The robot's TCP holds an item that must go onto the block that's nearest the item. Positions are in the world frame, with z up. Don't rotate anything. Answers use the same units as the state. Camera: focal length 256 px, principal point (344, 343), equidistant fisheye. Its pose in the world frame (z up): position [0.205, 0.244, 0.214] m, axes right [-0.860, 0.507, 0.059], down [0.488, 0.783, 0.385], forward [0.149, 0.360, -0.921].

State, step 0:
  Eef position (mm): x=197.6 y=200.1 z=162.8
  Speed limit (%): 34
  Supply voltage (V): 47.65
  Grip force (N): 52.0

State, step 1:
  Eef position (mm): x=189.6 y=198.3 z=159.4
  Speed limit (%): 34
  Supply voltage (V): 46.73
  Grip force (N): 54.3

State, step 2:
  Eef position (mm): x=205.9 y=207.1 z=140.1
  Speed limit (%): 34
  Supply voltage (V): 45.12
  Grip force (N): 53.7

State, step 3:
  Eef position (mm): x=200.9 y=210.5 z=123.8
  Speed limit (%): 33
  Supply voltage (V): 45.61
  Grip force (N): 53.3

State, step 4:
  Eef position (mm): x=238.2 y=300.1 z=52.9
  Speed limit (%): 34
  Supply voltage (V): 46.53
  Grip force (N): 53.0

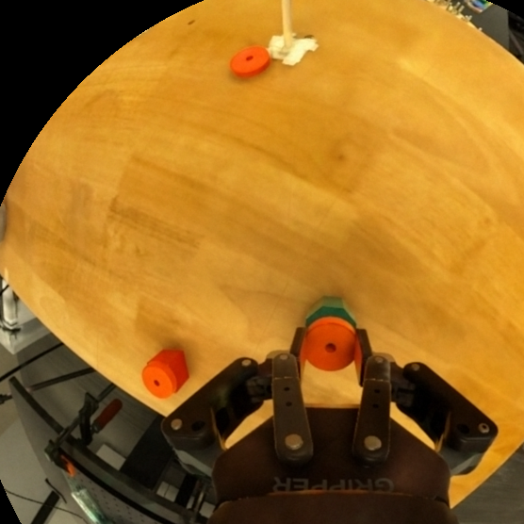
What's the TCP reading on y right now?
300.1 mm

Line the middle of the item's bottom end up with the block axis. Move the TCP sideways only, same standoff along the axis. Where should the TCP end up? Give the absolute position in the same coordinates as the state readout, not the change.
x=236.9 y=298.0 z=52.9
